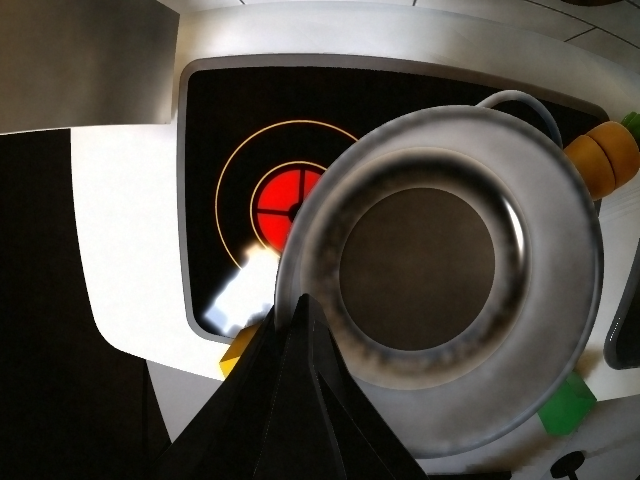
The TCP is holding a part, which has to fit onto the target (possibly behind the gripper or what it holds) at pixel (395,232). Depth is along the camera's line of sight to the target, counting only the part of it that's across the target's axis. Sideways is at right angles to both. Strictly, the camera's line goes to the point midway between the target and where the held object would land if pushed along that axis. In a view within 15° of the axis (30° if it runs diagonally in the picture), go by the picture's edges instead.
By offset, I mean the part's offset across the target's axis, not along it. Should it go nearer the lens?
Yes

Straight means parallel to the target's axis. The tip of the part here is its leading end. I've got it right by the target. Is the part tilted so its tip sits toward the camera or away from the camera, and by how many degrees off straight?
Tip away from the camera, 6°

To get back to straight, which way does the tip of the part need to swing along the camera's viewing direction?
Toward the camera

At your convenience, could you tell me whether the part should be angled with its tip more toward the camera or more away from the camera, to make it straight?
Toward

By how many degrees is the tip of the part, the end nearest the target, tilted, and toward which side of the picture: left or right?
13° to the left

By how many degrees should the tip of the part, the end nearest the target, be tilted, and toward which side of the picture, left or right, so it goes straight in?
13° to the right

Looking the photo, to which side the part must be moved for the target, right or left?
Left

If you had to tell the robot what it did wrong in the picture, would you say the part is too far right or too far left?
I'd say it's too far right.

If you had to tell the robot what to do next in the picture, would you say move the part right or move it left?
I'd say move it left.
